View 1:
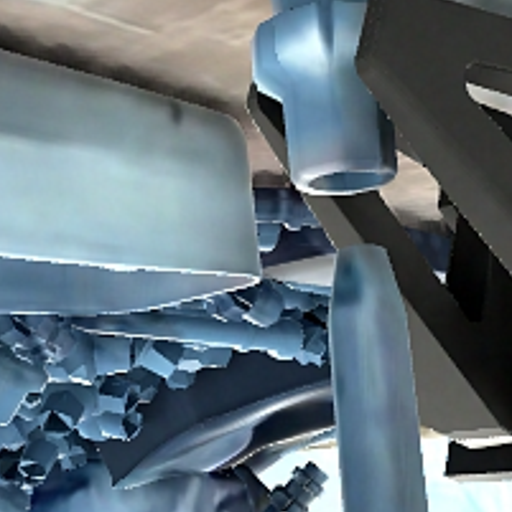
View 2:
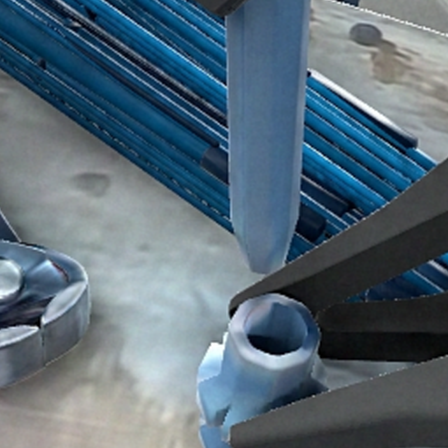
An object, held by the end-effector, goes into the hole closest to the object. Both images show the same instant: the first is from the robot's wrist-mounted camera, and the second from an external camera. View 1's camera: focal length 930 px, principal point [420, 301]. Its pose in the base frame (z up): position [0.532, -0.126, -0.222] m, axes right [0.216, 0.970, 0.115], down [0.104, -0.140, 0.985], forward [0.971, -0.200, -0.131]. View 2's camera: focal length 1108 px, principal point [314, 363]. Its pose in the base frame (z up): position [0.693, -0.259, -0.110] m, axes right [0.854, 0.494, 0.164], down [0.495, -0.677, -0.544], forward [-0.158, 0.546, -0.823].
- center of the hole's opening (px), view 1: [345, 181]
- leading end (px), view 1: [360, 253]
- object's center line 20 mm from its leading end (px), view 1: [374, 399]
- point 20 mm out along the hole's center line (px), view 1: [360, 320]
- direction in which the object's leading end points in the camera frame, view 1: [-0.11, -0.95, 0.28]
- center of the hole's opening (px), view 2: [275, 328]
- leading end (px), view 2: [264, 258]
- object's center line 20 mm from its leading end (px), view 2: [266, 160]
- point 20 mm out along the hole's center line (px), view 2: [293, 252]
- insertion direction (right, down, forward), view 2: [-0.16, 0.54, 0.82]
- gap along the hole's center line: 11.7 mm
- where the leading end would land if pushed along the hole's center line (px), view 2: [255, 302]
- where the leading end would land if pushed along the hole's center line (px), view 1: [351, 169]

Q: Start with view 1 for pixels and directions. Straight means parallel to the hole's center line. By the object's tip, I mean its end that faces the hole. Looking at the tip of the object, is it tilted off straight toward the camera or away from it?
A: Away

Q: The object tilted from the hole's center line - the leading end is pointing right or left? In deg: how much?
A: 1° right

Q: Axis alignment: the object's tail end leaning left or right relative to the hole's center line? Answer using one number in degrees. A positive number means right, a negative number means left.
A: -1

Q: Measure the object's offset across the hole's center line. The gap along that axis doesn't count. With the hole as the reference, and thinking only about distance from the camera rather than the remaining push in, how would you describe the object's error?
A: Closer to the camera than the target

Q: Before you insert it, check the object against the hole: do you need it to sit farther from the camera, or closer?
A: Farther

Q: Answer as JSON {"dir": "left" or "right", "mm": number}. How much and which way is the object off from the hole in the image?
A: {"dir": "right", "mm": 1.0}

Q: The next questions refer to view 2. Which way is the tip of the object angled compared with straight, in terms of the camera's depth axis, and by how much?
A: Toward the camera, 5°

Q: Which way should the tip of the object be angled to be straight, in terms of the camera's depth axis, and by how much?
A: Away from the camera, 5°
